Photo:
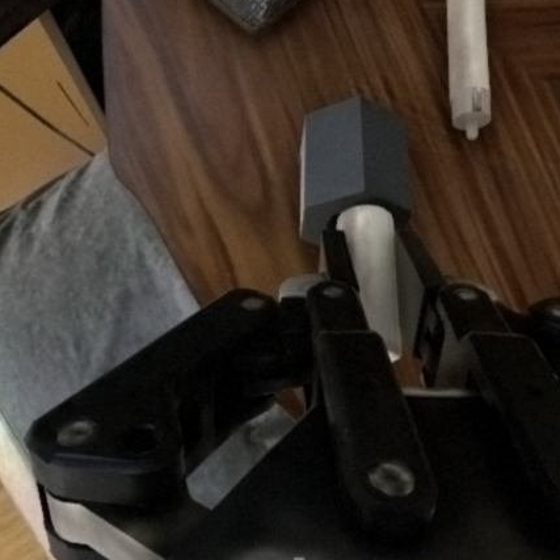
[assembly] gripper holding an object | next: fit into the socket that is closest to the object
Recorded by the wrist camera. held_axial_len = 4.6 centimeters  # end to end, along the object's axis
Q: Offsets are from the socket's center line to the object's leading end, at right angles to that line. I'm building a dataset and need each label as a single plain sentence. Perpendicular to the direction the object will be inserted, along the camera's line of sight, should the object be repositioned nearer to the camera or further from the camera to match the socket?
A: It should be repositioned further from the camera.

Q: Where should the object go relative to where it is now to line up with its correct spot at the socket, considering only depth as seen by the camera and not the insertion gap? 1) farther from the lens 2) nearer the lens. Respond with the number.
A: 1

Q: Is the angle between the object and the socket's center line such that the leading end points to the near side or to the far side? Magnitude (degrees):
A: Near side, 4°

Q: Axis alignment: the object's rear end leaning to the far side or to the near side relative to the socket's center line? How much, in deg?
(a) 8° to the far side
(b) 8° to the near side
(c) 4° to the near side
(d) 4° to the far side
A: d

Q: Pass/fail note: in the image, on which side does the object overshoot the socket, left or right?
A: Right
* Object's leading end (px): [363, 217]
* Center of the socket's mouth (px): [354, 226]
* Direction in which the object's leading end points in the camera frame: [0.02, -0.92, 0.39]
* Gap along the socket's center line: 2.2 mm
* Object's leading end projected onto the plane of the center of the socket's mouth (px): [363, 211]
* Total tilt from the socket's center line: 4°
